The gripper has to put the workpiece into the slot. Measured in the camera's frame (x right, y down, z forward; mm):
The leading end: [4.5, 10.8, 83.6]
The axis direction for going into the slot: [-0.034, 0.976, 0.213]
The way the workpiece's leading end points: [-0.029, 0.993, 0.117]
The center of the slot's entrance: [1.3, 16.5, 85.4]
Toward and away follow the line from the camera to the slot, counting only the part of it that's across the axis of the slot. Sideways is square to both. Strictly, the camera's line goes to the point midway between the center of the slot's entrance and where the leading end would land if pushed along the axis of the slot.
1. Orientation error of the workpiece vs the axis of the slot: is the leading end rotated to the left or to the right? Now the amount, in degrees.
right, 1 deg

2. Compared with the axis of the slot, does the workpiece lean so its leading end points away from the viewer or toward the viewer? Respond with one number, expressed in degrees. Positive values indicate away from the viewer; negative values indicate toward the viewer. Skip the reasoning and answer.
-6

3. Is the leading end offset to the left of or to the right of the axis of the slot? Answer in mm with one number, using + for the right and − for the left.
3
